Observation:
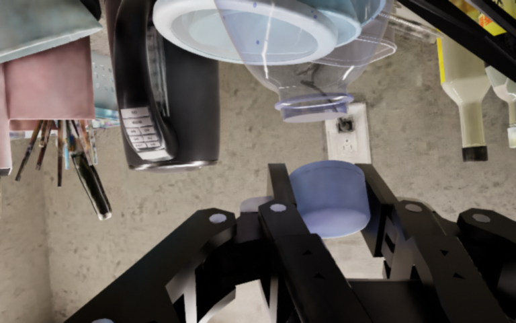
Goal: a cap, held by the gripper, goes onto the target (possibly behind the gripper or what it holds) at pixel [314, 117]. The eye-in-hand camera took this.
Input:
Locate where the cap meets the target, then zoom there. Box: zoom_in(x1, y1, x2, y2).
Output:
zoom_in(240, 60, 440, 260)
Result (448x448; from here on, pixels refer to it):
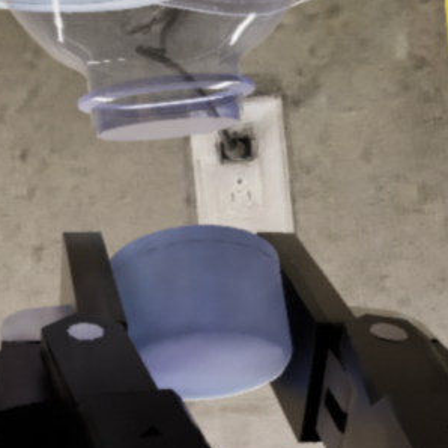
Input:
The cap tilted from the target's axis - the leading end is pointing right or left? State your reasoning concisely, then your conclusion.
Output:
Leading end at (189, 270)
10 mm back along its center line: (196, 322)
If it were straight, that would be at (195, 327)
The difference has a component of 1.5 px right
At about 5.91 px/mm, that's 1.5 / 5.91 = 0.3 mm
Its tail end leans asin(0.3 / 10) = 2° that way, so its leading end points left
=> Left
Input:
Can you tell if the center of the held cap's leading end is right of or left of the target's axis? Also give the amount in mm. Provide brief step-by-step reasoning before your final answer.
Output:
Leading end at (189, 270), target at (167, 130)
Gap along the axis ≈ 24.7 mm
Pushed straight on, it lands at (177, 129)
Its miss has a component of 10.1 px right
Scale that way ≈ 5.78 px/mm
Offset = 10.1 / 5.78 = 1.7 mm
=> Right, 1.7 mm
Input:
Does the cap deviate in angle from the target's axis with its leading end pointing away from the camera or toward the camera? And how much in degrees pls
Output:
Away, 30°
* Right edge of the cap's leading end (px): (278, 261)
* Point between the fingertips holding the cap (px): (173, 279)
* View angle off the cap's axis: 61°
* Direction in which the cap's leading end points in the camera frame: [-0.02, -0.85, 0.53]
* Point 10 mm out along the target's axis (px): (172, 187)
